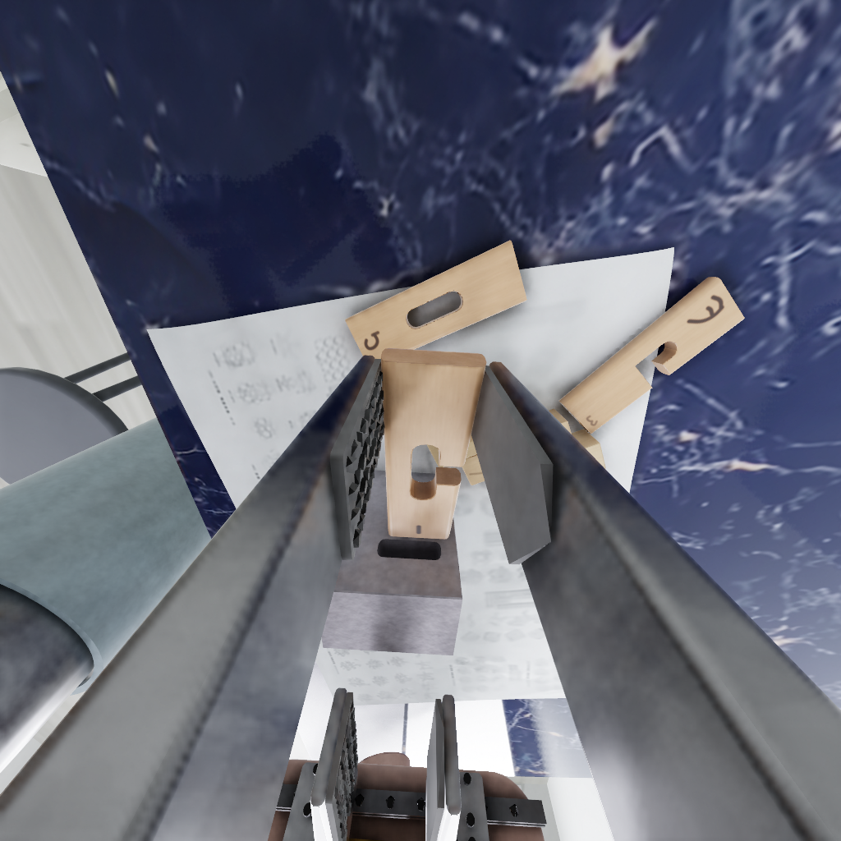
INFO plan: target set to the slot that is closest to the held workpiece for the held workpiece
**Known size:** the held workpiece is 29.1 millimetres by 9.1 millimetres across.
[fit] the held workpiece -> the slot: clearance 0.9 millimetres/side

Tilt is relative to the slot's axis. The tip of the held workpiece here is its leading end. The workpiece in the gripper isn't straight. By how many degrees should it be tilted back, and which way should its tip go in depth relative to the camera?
15°, tip toward the camera

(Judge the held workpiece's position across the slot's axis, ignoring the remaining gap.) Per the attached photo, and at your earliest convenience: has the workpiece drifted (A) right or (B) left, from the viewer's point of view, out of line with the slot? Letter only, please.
A

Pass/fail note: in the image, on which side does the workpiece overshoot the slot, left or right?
Right

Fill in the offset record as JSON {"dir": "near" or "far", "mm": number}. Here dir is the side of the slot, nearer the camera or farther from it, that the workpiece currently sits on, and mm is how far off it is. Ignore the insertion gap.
{"dir": "far", "mm": 1.9}

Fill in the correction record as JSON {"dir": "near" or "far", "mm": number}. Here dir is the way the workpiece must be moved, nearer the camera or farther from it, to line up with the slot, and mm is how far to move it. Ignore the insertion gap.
{"dir": "near", "mm": 1.9}
